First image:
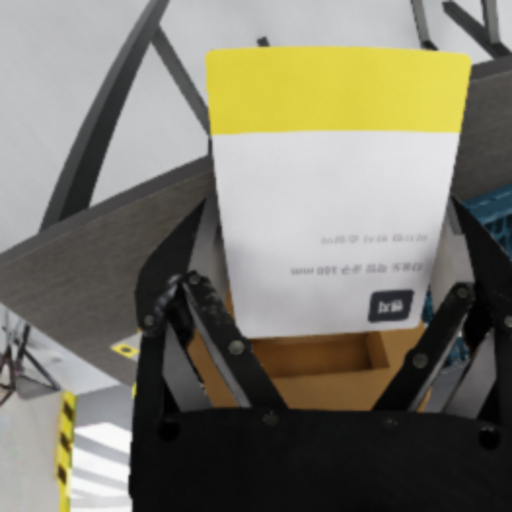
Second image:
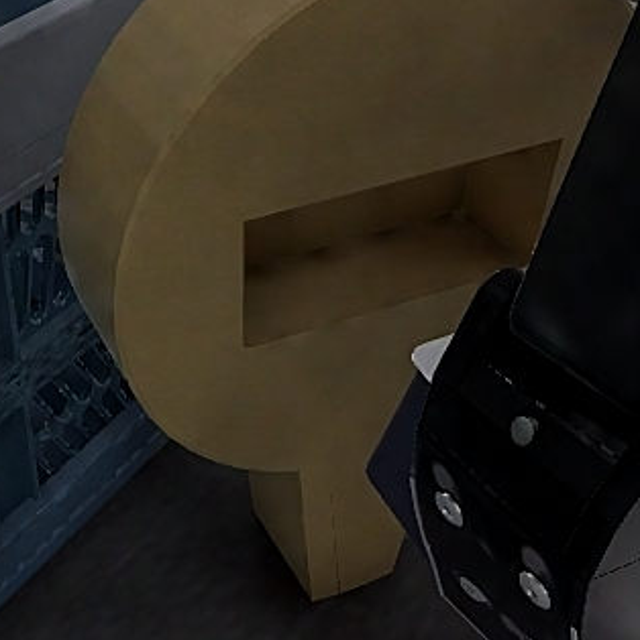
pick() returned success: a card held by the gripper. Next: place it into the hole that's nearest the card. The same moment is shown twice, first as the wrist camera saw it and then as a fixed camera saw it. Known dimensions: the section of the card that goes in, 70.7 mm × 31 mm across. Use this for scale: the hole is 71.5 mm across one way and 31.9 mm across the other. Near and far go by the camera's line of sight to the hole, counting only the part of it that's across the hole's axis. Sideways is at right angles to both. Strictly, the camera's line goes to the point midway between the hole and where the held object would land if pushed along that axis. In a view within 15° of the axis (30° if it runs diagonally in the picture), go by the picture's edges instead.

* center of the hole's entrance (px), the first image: (314, 346)
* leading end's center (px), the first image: (325, 307)
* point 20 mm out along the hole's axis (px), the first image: (319, 325)
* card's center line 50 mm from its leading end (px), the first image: (329, 201)
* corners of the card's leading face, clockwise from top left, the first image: (242, 286), (400, 279), (416, 328), (239, 338)
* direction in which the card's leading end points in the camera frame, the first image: [-0.03, 0.79, 0.61]
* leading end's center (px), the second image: (544, 349)
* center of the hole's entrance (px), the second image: (401, 244)
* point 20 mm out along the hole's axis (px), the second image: (460, 299)
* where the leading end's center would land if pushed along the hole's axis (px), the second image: (407, 226)
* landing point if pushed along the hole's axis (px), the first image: (313, 353)
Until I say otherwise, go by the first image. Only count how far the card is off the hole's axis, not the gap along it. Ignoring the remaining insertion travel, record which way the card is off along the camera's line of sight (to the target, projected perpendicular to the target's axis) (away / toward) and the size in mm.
Toward, 4.2 mm
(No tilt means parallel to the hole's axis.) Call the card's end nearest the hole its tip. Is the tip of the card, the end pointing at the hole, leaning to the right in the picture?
Yes
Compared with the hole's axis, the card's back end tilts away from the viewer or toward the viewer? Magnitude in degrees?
away, 10 deg
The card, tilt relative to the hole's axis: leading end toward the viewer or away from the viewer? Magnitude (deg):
toward, 10 deg
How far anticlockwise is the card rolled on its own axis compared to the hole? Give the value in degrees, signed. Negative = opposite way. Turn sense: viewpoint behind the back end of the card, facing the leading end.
-4
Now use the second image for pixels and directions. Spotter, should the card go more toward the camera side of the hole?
No
